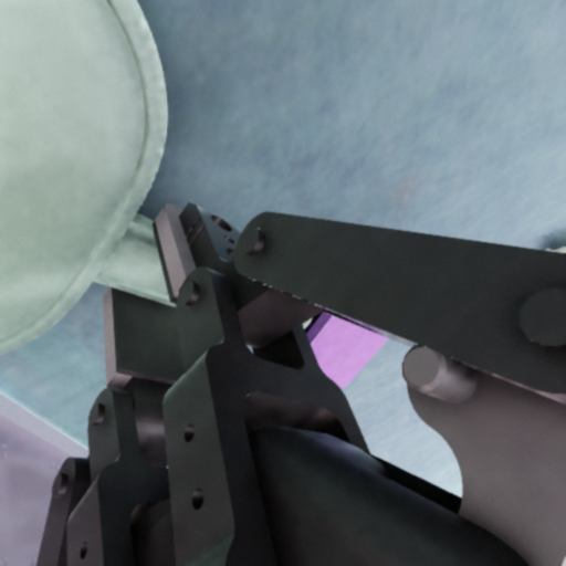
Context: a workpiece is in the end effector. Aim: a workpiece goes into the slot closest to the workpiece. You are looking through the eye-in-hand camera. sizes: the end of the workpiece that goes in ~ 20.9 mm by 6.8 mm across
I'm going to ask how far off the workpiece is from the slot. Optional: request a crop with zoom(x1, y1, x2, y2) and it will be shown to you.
zoom(230, 250, 350, 370)
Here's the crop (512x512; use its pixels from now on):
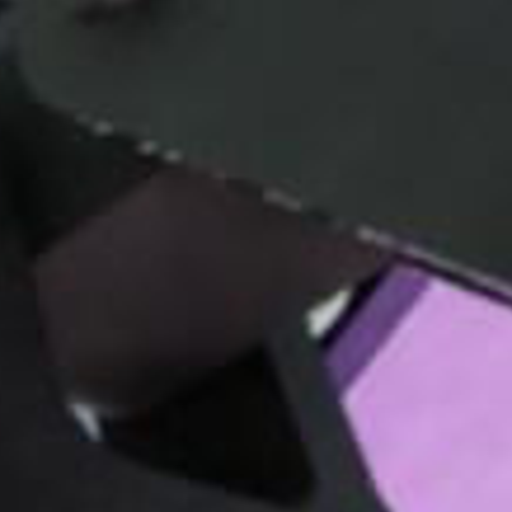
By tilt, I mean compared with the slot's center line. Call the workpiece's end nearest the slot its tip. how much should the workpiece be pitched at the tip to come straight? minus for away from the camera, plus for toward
+3°
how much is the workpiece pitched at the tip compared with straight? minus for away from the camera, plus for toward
-3°
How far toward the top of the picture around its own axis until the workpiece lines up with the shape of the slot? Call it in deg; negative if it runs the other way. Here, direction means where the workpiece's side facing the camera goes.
0
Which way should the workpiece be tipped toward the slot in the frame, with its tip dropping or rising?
rising
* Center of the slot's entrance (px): [322, 308]
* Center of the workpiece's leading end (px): [315, 305]
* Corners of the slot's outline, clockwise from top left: [368, 196], [405, 251], [277, 418], [246, 361]
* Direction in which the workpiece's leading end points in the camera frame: [0.70, 0.33, 0.63]
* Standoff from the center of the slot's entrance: 1.4 mm
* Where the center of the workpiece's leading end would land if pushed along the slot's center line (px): [326, 307]
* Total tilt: 9°
